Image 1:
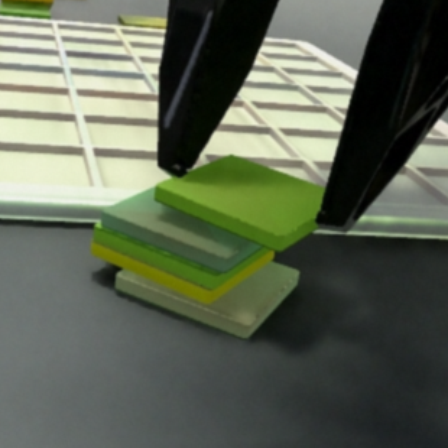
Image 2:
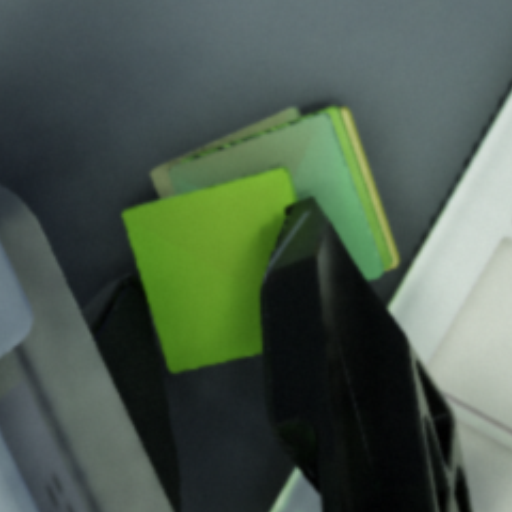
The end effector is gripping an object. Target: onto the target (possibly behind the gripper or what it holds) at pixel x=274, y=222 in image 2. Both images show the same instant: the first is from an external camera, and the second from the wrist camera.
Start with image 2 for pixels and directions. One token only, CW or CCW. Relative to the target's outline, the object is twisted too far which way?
CW
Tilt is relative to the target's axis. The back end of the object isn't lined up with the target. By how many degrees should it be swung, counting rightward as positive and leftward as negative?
+2°
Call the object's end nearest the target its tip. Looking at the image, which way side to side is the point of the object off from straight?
Right
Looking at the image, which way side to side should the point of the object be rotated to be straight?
Left
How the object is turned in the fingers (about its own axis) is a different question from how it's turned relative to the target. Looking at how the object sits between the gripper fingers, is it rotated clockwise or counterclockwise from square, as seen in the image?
Clockwise
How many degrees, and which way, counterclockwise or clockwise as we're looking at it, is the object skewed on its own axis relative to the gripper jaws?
6 degrees clockwise
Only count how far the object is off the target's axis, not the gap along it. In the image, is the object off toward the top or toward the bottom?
Bottom
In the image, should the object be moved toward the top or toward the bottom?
Top
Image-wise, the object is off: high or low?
Low
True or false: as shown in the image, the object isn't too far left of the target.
False
